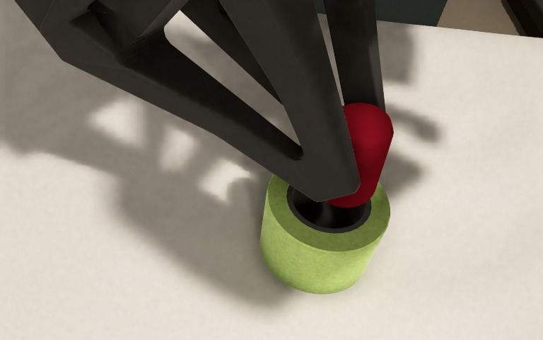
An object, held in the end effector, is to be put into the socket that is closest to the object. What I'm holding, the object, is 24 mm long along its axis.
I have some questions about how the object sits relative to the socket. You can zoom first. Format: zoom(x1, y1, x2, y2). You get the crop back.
zoom(250, 90, 440, 280)
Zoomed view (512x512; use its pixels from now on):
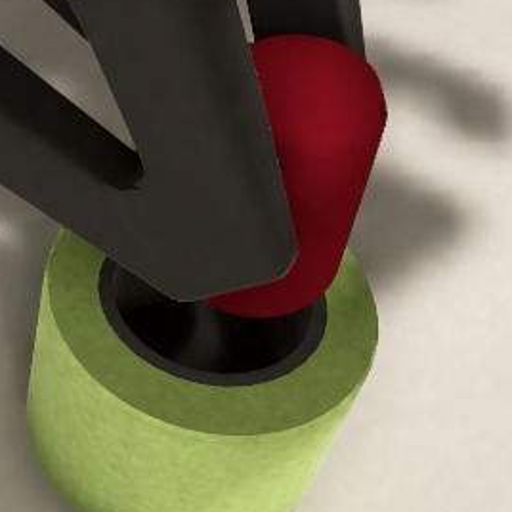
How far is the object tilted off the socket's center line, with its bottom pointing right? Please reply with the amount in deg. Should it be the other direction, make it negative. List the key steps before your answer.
Bottom at [250, 253]
20 mm back along its center line: [288, 116]
If it were straight, that would be at [298, 113]
The difference has a component of 8.5 px left
At about 11.04 px/mm, that's 8.5 / 11.04 = 0.8 mm
Its tail end leans asin(0.8 / 20) = 2° that way, so its bottom points right
=> 2
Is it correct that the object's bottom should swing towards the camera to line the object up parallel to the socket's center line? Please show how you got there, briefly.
If it were straight, the object would be seen about 43° from end-on
It's seen about 41° from end-on
Its tail end leans 43 - 41 = 2° towards the camera, so its bottom points away from the camera
=> Yes
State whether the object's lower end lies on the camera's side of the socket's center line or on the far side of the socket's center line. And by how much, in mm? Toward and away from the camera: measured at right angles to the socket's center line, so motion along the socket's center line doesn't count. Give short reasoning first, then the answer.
Bottom at [250, 253], socket at [212, 291]
Gap along the axis ≈ 5.4 mm
Pushed straight in, it lands at [239, 285]
Its miss has a component of 14.6 px away from the camera
Scale that way ≈ 7.01 px/mm
Offset = 14.6 / 7.01 = 2.1 mm
=> Far side, 2.1 mm
